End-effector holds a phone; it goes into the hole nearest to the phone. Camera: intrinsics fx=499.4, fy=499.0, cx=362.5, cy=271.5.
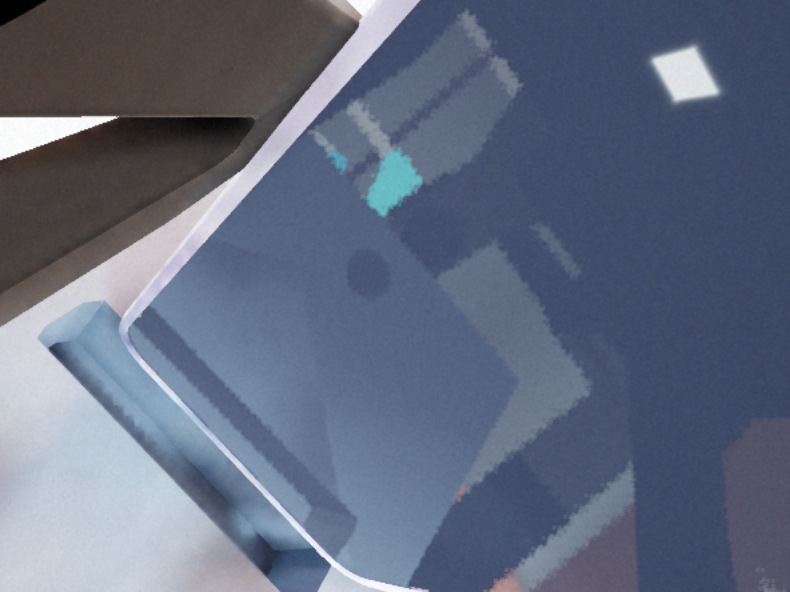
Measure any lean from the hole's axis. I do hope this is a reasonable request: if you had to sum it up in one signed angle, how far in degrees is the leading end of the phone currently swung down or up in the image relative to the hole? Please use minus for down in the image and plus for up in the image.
+4°
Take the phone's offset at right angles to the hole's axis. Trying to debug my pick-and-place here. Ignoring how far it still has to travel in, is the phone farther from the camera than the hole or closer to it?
Farther
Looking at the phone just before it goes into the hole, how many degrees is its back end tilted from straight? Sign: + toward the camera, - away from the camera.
+6°
